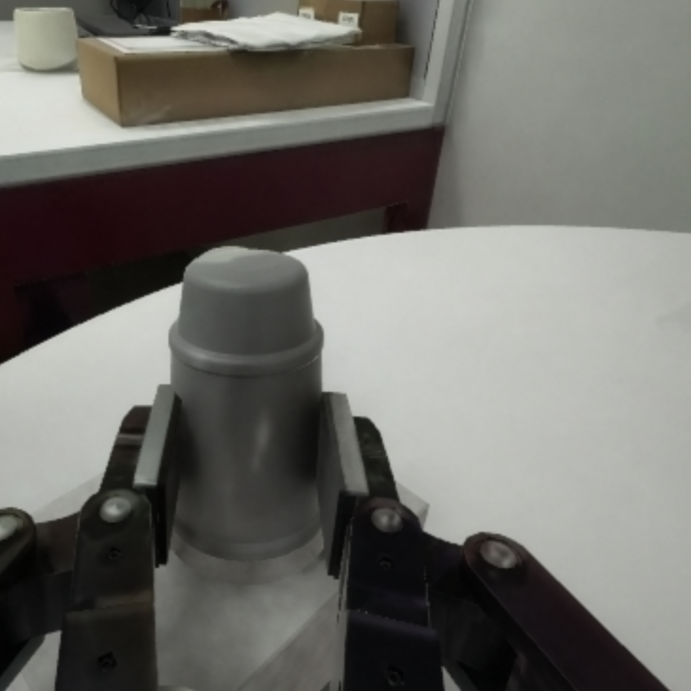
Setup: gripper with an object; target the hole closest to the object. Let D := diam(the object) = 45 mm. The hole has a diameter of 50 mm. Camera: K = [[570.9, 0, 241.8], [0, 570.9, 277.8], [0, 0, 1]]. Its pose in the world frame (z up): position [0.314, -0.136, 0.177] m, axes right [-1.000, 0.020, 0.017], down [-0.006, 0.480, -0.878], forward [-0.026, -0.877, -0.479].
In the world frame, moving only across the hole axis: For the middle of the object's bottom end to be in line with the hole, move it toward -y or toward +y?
-y
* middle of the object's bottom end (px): (246, 500)
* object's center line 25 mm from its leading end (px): (247, 422)
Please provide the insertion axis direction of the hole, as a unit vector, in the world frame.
[0.00, 0.00, -1.00]
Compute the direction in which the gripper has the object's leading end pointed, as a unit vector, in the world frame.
[0.00, 0.16, -0.99]
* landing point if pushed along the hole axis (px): (245, 514)
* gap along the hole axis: 5.5 mm
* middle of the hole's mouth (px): (246, 501)
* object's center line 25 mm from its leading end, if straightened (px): (248, 432)
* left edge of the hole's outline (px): (158, 498)
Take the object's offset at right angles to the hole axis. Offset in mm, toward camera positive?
4.2 mm
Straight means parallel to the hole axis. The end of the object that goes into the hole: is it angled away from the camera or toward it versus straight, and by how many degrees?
Toward the camera, 9°
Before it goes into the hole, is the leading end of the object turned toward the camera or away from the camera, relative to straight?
toward
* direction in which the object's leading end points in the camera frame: [-0.01, 0.94, 0.33]
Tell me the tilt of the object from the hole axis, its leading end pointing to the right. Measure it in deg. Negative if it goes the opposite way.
1
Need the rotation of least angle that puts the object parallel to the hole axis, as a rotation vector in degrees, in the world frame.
[-9, 0, 0]
